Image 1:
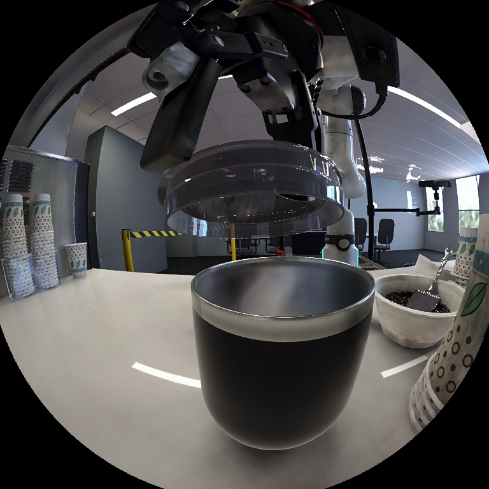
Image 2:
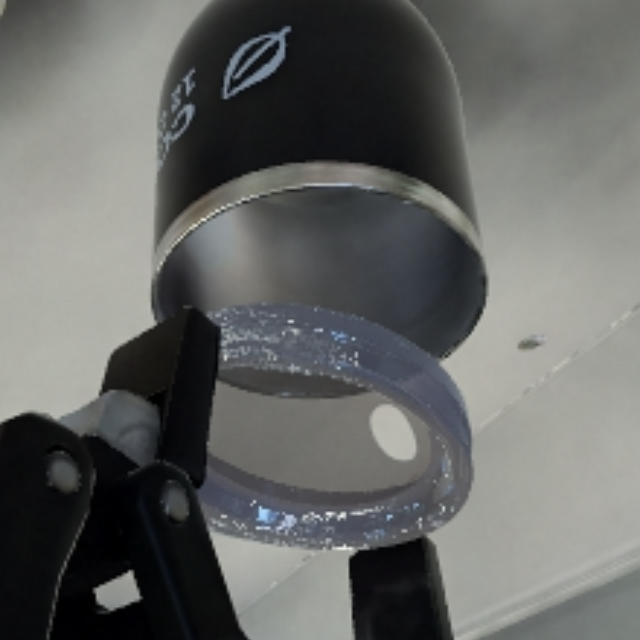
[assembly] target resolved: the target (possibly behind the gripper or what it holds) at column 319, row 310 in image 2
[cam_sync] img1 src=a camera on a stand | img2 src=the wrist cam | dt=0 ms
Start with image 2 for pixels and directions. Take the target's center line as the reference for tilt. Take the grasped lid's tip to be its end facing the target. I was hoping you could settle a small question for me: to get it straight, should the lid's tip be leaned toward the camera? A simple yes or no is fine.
Yes
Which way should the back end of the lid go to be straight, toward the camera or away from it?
Away from the camera, by 4°.
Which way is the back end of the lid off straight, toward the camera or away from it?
Toward the camera, by 4°.
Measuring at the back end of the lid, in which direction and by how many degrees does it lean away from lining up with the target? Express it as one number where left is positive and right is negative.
+11°
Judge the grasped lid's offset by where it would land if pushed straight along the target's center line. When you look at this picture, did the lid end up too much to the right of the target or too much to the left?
left
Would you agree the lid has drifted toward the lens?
No
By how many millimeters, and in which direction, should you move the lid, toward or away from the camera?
10.8 mm toward the camera
